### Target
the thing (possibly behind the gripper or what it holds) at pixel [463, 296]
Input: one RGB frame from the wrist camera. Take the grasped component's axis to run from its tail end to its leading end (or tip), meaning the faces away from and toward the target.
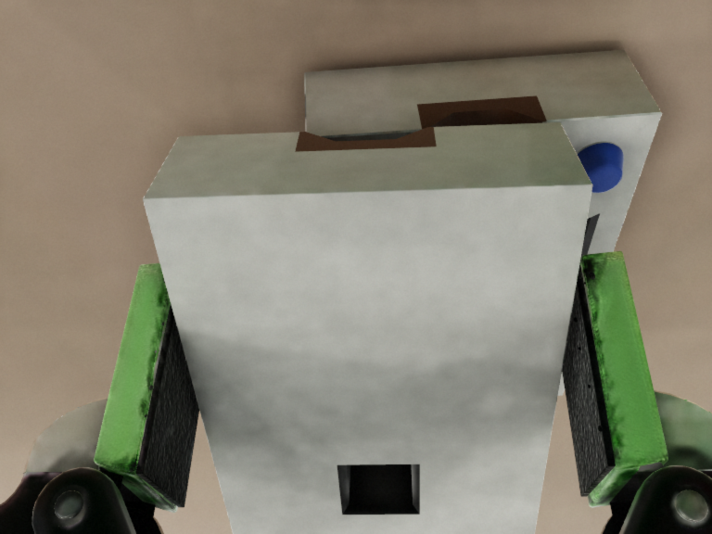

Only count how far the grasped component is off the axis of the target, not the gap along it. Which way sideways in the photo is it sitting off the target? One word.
left

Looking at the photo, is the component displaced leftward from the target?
Yes

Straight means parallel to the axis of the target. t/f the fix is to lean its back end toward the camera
false

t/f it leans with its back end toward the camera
true

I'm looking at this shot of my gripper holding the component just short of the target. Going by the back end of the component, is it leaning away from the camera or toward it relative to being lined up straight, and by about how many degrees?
Toward the camera, 14°

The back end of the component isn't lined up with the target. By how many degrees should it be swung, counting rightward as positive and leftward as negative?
+3°

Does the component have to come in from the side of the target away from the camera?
No

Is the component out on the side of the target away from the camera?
No

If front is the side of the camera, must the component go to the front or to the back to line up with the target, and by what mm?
To the back, 9.3 mm.
